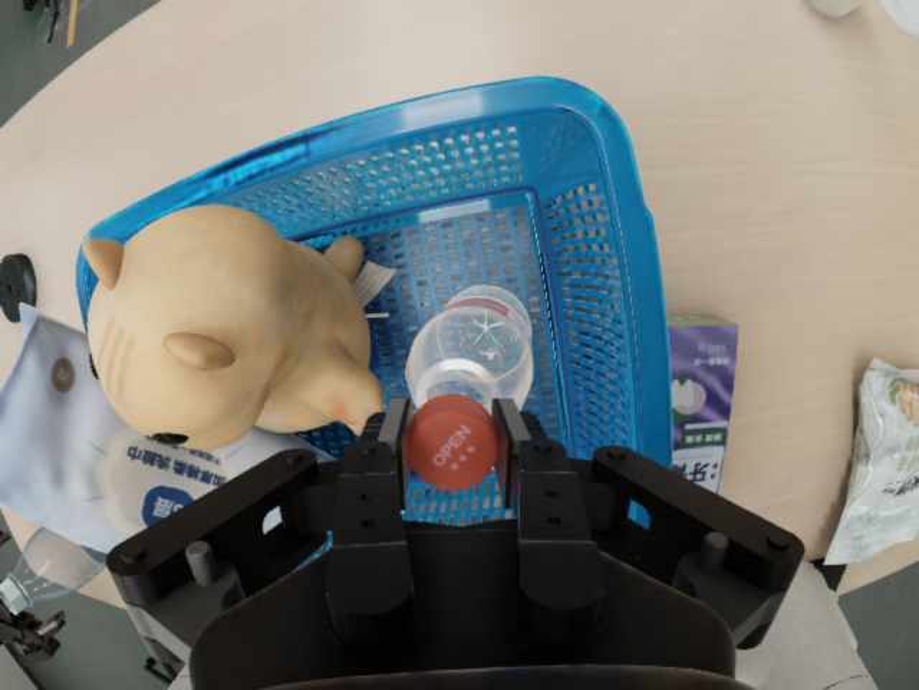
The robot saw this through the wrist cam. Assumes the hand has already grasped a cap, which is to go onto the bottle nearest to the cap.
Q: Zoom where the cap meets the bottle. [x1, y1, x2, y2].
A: [430, 340, 600, 510]
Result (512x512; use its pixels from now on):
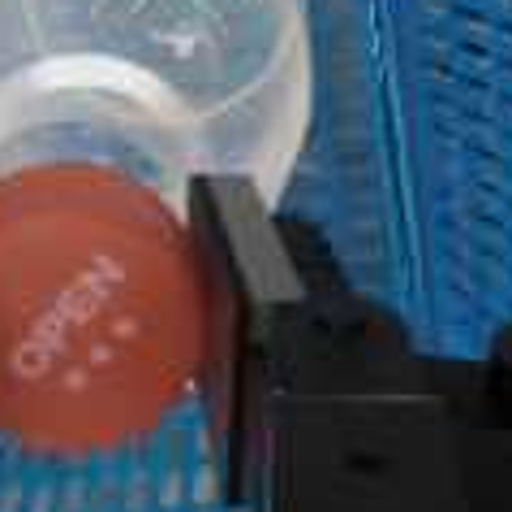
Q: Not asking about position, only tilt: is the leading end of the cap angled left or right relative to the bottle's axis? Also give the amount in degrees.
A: 8° left
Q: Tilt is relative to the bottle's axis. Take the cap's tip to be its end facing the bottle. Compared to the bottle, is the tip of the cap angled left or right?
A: Left.
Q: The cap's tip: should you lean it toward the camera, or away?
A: toward
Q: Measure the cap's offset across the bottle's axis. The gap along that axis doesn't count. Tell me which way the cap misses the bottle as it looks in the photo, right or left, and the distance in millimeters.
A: Right, 2.2 millimeters
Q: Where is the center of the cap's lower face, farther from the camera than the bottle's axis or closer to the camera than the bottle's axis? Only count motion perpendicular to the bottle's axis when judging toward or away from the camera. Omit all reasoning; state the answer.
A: farther
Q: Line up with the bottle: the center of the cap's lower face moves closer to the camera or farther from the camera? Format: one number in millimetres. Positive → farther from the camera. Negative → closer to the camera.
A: -5.1
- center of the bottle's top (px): [86, 181]
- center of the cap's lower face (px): [68, 282]
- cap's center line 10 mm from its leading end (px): [70, 318]
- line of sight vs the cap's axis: 23°
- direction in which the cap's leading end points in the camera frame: [-0.03, -0.20, 0.98]
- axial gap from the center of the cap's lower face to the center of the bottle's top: 18.2 mm
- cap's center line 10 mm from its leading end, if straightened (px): [55, 320]
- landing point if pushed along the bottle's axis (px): [89, 222]
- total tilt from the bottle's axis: 9°
